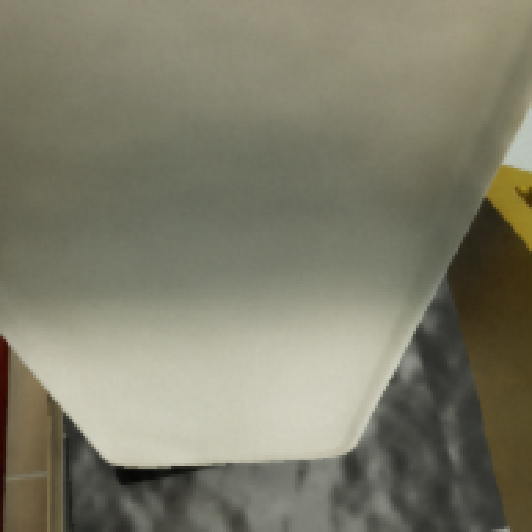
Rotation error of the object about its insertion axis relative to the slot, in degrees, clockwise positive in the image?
+7
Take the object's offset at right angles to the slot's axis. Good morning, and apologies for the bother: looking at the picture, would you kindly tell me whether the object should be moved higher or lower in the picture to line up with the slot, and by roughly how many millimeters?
Higher, by 3 mm
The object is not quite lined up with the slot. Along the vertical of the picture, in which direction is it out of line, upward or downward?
Downward
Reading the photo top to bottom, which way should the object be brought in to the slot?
Toward the top
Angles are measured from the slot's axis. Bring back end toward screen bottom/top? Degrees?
Toward screen bottom, 5°
